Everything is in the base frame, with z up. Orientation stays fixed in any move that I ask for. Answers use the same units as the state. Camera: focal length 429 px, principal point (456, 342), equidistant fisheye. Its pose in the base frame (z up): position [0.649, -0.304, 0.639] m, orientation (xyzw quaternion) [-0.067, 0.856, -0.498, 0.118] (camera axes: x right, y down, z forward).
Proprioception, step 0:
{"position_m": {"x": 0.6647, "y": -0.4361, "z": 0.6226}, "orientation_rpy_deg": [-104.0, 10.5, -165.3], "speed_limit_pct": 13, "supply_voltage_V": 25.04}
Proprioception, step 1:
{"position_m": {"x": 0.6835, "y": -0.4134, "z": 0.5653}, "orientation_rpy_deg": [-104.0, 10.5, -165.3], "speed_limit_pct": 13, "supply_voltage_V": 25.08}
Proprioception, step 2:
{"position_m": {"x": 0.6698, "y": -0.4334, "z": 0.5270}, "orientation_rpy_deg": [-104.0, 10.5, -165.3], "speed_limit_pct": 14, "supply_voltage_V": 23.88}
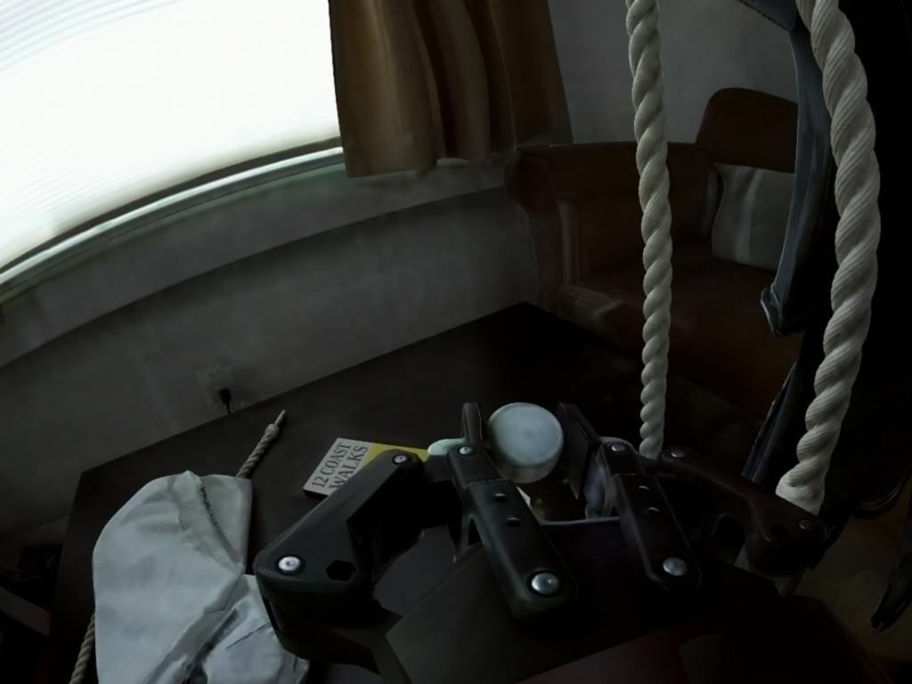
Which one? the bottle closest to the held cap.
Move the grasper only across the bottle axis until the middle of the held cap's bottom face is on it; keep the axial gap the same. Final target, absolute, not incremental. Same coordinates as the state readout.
{"x": 0.6786, "y": -0.4333, "z": 0.5270}
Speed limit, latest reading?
14%
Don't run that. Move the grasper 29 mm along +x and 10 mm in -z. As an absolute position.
{"x": 0.6988, "y": -0.4334, "z": 0.5170}
